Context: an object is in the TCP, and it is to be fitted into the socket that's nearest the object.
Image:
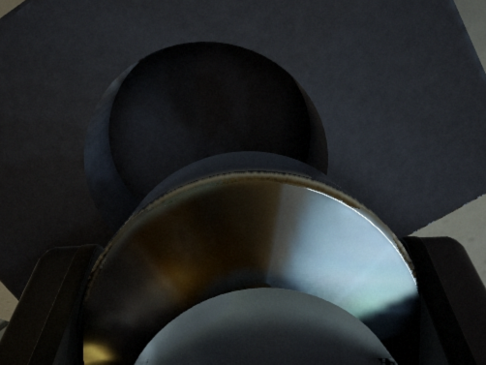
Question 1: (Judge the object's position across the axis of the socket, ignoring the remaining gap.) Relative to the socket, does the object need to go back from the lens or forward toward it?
Forward toward the lens, 13 mm.
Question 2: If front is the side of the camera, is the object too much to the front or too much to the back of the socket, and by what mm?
Too much to the back, 13 mm.
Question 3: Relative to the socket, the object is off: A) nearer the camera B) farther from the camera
B
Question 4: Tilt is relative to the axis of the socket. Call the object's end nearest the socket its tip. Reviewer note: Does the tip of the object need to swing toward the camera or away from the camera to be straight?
The tip needs to swing 10° toward the camera.
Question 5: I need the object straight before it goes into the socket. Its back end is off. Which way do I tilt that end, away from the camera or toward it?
Away from the camera.
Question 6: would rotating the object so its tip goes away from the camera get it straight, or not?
no
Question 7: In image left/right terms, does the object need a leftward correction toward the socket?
Yes
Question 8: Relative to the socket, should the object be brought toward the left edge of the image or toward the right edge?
It should be brought toward the left edge.
